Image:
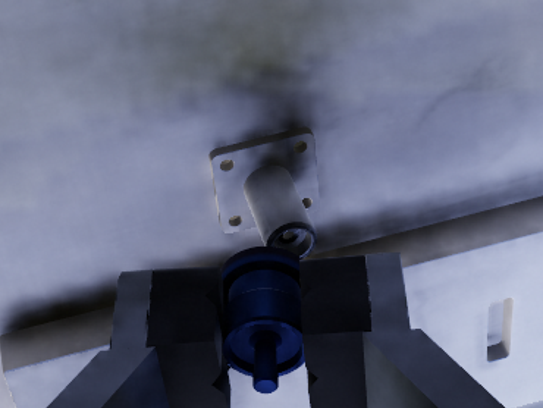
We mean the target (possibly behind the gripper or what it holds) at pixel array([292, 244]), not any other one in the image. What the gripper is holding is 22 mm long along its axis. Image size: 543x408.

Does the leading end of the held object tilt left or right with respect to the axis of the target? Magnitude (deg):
Right, 14°
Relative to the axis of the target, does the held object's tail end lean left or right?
Left
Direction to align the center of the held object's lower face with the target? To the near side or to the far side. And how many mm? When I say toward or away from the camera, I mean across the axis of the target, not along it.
Far side, 1.9 mm
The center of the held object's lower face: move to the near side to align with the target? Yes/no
No
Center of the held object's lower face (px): [264, 278]
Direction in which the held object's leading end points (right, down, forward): [0.01, -0.68, 0.73]
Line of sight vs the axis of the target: 45°
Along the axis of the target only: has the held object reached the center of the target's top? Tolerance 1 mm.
No
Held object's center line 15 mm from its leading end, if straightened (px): [291, 348]
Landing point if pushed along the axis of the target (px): [254, 250]
